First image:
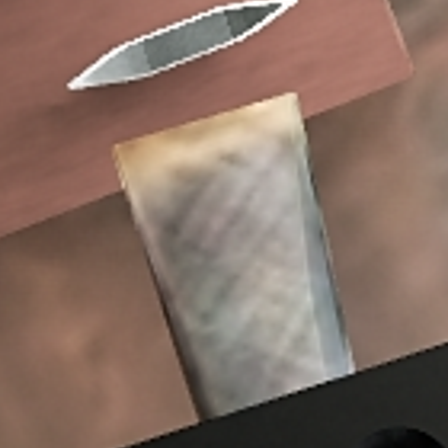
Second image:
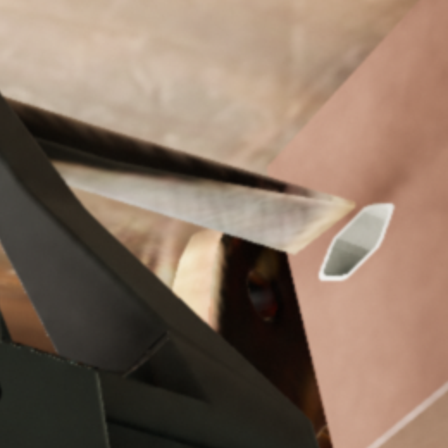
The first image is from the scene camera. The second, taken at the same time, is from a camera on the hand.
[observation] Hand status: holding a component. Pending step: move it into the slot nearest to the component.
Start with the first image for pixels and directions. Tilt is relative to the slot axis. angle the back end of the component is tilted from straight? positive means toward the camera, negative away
+7°
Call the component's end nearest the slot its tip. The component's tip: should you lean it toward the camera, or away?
toward
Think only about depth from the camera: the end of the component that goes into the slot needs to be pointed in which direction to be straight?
Toward the camera
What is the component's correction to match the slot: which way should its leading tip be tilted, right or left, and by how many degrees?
Left, 3 degrees
